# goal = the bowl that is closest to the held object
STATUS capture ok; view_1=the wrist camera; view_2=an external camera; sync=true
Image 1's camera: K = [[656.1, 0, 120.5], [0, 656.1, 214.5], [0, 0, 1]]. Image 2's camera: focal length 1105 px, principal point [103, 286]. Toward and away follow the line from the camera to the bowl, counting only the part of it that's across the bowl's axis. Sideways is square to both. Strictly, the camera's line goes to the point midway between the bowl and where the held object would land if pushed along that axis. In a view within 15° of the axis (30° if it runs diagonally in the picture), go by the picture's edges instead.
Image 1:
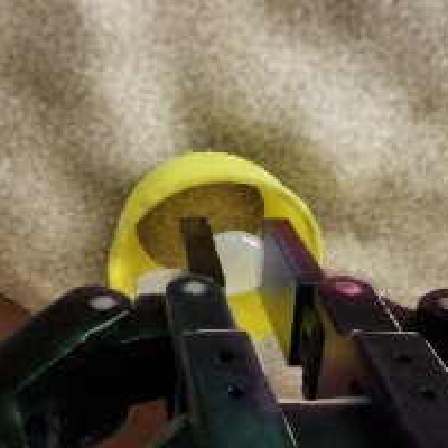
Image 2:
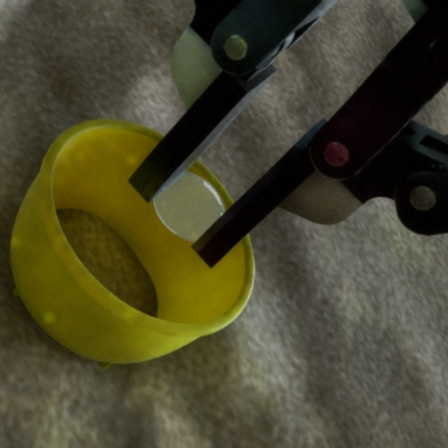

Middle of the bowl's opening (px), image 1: [216, 271]
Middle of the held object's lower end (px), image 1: [230, 256]
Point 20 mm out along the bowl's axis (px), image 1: [229, 315]
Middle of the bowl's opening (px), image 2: [154, 220]
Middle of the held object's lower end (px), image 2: [182, 213]
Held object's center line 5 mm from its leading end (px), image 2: [193, 201]
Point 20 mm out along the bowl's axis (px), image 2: [203, 172]
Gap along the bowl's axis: 2.5 mm
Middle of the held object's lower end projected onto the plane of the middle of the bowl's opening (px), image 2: [176, 218]
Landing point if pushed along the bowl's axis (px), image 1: [229, 251]

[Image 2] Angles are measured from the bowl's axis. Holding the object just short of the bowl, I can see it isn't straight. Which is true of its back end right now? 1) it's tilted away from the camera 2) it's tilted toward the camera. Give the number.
2

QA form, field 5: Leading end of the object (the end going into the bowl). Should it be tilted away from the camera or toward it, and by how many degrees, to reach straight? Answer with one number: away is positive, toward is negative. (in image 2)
-2°

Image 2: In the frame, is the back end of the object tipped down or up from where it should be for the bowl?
up

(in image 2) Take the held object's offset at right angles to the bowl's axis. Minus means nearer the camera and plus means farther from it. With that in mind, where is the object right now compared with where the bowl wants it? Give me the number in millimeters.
+6.2 mm

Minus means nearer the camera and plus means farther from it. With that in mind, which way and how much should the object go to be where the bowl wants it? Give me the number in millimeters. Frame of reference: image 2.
-6.2 mm
